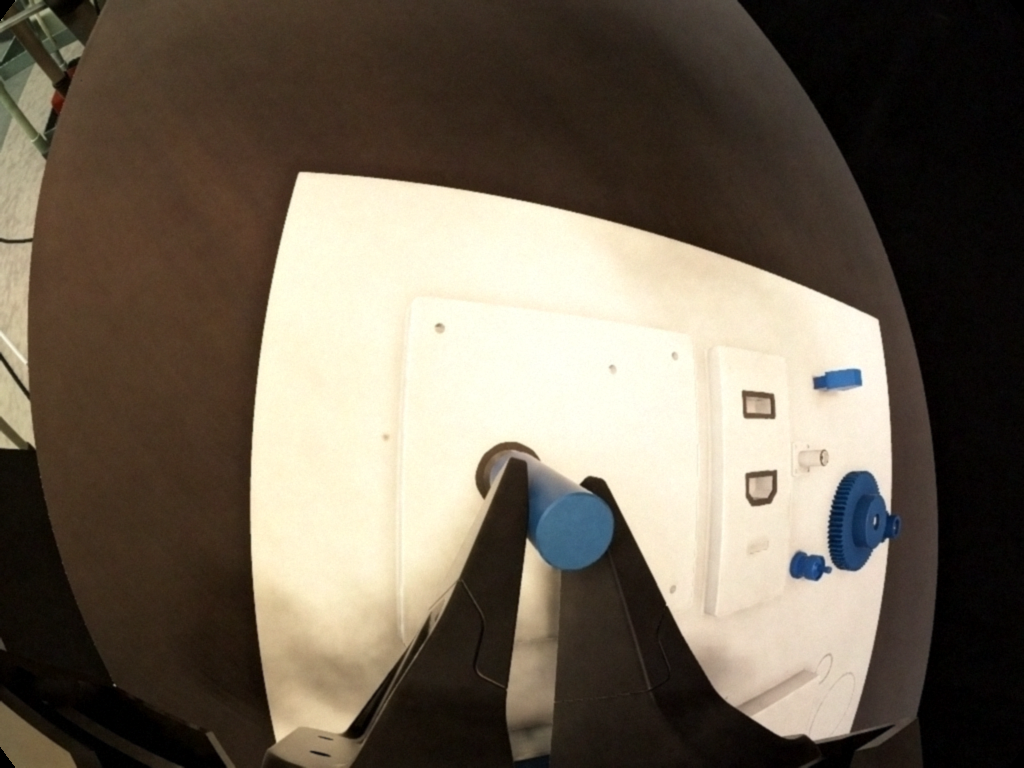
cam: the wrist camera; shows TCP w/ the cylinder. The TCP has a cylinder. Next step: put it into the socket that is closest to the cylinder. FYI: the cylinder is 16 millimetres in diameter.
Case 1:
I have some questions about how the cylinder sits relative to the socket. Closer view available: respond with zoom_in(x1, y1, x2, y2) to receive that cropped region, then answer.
zoom_in(420, 360, 640, 580)
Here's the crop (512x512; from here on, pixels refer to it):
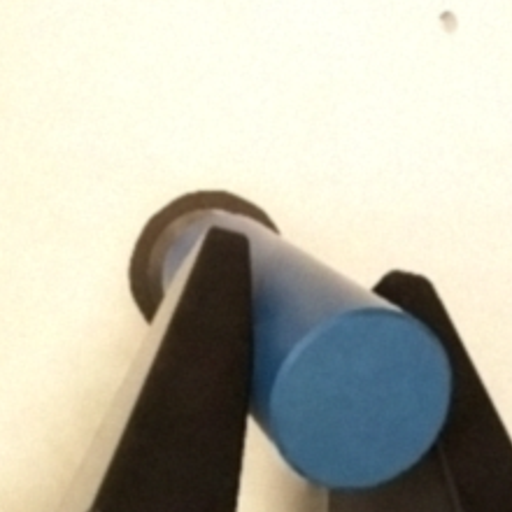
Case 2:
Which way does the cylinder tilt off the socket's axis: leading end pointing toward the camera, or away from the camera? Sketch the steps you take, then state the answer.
Leading end at (223, 275)
30 mm back along its center line: (295, 340)
If it were straight, that would be at (322, 291)
The difference has a component of 16.2 px toward the camera
At about 9.23 px/mm, that's 16.2 / 9.23 = 1.8 mm
Its rear end leans asin(1.8 / 30) = 3° that way, so its leading end points away from the camera
Answer: Away
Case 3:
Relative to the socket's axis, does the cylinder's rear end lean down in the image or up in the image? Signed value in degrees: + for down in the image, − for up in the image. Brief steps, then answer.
Leading end at (223, 275)
30 mm back along its center line: (295, 340)
If it were straight, that would be at (322, 291)
The difference has a component of 52.9 px down in the image
At about 10.06 px/mm, that's 52.9 / 10.06 = 5.3 mm
Its rear end leans asin(5.3 / 30) = 10° that way, so its leading end points up in the image
Answer: 10
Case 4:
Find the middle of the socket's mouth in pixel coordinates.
(210, 272)
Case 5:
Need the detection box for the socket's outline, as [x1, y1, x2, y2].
[147, 208, 269, 336]
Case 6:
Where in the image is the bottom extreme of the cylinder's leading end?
(210, 335)
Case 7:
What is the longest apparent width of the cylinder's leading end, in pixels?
126
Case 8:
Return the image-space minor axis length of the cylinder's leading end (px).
119
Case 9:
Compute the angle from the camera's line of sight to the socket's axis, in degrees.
18
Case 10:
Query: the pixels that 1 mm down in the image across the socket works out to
7.5
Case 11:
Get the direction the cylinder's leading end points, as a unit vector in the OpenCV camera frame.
[-0.23, -0.01, 0.97]
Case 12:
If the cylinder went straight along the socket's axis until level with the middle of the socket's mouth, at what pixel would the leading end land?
(208, 272)
